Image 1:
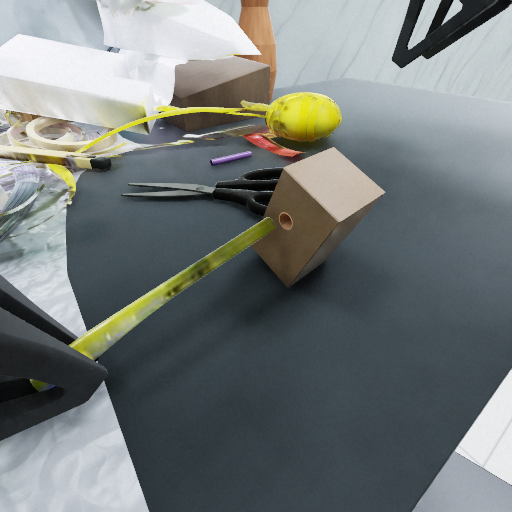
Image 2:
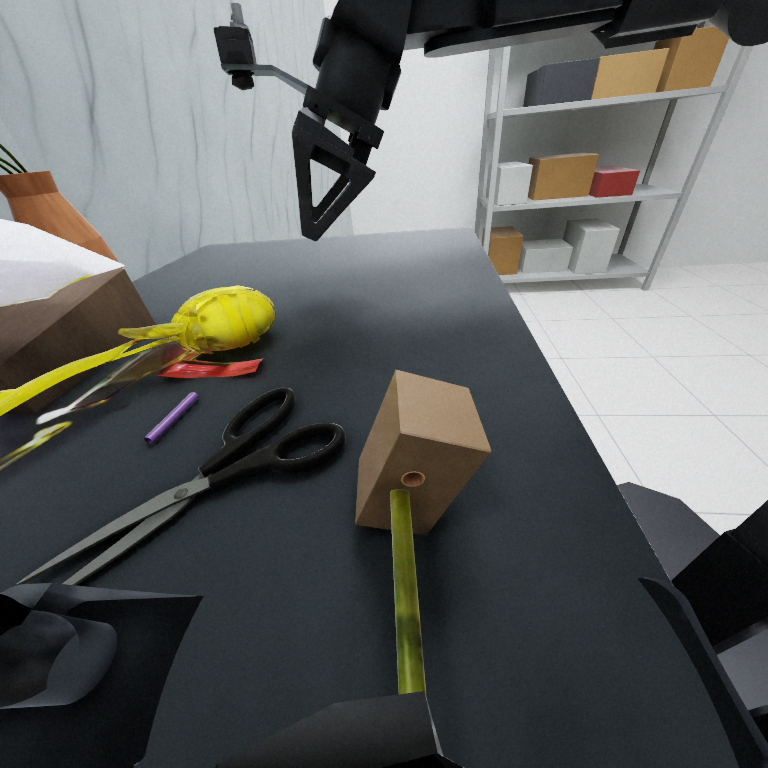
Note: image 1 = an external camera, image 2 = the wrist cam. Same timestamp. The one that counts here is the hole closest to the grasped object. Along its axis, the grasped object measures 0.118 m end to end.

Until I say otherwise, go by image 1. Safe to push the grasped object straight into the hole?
No. Swing the grasped object's back end 5 deg toward the top of the picture and 6 deg nearer to the camera, pivoting on its leading end. Shift the grasped object 2.8 mm toward the bottom of the picture and 5.4 mm nearer to the camera. Then guide it straight in.
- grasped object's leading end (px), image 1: [272, 222]
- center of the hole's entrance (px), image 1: [285, 221]
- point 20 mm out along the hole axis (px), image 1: [257, 236]
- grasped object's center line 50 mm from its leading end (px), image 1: [193, 275]
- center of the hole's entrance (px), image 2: [413, 479]
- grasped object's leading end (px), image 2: [399, 490]
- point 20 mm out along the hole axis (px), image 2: [417, 526]
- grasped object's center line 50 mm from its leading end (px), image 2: [408, 653]
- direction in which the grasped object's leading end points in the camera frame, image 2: [-0.02, -0.70, 0.71]
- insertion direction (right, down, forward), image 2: [-0.01, -0.60, 0.80]
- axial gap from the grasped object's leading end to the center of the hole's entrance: 3.6 mm
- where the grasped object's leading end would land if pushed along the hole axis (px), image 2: [398, 482]
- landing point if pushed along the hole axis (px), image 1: [277, 219]
